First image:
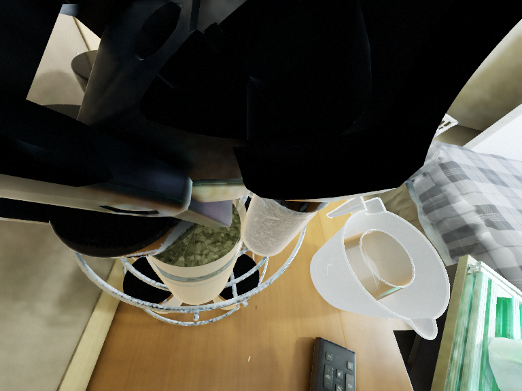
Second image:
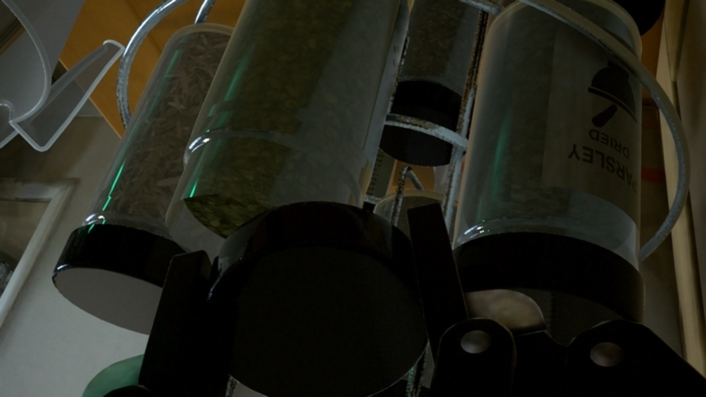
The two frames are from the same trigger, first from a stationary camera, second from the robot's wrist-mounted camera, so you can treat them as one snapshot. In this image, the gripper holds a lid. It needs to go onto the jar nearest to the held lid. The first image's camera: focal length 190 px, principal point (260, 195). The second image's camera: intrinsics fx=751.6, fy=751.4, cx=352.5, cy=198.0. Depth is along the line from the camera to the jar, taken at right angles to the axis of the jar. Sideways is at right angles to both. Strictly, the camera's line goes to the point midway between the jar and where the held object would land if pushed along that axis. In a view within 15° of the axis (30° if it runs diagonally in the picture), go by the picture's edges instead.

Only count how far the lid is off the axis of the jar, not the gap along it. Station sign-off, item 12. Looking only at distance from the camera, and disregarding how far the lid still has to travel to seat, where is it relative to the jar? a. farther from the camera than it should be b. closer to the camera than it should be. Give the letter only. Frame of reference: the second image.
b

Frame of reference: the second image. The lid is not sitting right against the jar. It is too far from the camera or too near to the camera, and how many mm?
Too near to the camera, by 3.4 mm.

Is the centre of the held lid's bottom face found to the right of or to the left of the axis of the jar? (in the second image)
Right

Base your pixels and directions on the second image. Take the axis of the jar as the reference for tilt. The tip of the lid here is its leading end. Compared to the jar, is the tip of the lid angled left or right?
Left.

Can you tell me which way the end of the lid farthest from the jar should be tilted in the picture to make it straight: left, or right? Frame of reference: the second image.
Left

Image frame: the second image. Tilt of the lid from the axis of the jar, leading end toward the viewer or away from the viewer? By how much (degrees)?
Away, 25 degrees

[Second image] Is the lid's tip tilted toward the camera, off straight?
No.

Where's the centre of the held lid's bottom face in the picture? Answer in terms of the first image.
(149, 189)

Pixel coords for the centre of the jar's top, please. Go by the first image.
(196, 222)

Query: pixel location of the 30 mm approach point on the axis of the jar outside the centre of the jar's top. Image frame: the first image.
(192, 174)

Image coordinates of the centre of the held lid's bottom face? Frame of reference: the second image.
(318, 288)

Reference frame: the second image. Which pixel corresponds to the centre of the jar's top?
(262, 215)

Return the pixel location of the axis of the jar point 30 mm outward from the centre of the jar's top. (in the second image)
(222, 340)

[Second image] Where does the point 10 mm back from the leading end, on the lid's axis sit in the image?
(317, 321)

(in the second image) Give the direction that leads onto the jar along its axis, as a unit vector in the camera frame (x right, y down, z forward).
[0.21, -0.83, 0.52]

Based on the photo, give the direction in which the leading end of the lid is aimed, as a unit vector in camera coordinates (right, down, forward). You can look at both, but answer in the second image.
[-0.02, -0.57, 0.82]

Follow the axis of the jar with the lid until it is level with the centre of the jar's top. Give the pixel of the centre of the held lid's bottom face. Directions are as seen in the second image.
(334, 228)

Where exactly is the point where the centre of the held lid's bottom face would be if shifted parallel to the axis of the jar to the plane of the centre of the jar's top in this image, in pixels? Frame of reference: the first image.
(157, 210)
